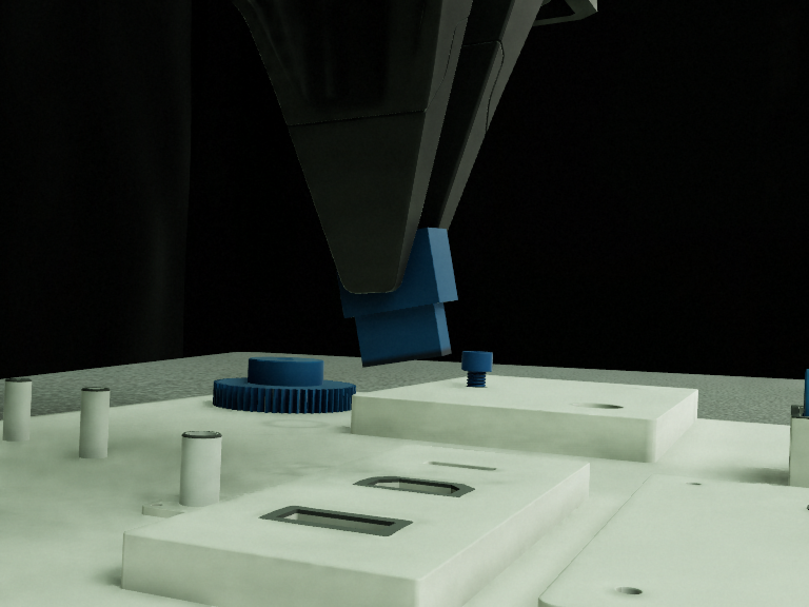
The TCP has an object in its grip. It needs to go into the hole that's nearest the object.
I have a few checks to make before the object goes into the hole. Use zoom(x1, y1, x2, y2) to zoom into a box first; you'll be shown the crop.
zoom(290, 220, 580, 510)
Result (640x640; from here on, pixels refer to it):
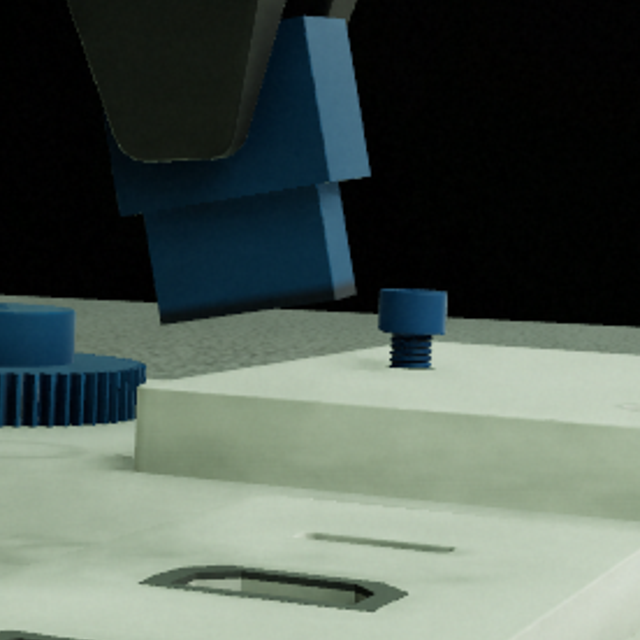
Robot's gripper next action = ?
Swing the object's top 12° right, pivoting on its lower end. Move the object 2.4 mm right. Then push it straight in.
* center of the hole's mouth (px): [279, 585]
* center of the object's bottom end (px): [264, 308]
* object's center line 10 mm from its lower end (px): [247, 201]
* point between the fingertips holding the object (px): [220, 156]
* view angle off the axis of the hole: 79°
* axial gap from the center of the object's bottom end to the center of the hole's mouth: 25.6 mm
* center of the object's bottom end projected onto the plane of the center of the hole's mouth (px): [253, 584]
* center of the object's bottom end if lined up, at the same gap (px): [290, 309]
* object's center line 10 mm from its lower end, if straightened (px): [268, 200]
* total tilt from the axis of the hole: 12°
